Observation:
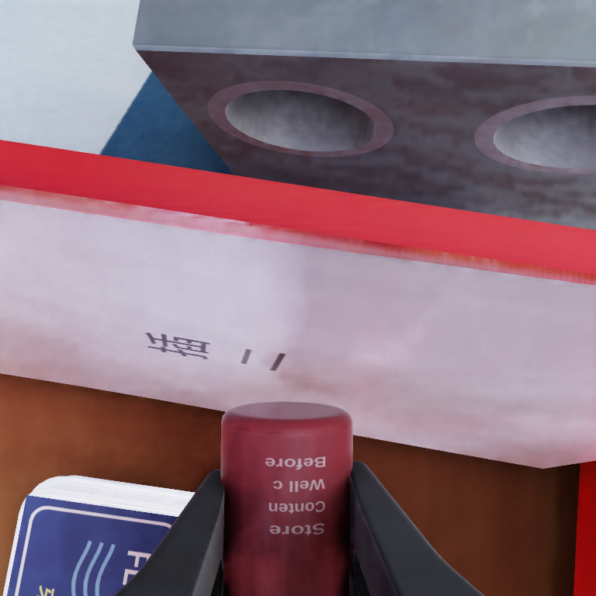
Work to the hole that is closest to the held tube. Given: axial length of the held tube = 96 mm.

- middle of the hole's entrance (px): (300, 124)
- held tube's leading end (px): (287, 409)
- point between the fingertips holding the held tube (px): (286, 492)
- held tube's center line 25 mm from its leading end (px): (285, 555)
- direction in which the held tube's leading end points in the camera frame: [0.01, -1.00, 0.01]
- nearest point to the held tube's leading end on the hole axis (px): (261, 406)
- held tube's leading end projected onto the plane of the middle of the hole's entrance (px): (324, 127)
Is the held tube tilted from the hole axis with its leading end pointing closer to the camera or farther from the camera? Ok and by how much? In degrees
closer, 6 degrees
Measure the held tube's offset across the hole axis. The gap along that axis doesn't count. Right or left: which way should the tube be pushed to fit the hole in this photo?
It should be pushed to the left.
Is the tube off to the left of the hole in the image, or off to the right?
It's off to the right.
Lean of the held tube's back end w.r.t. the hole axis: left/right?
right
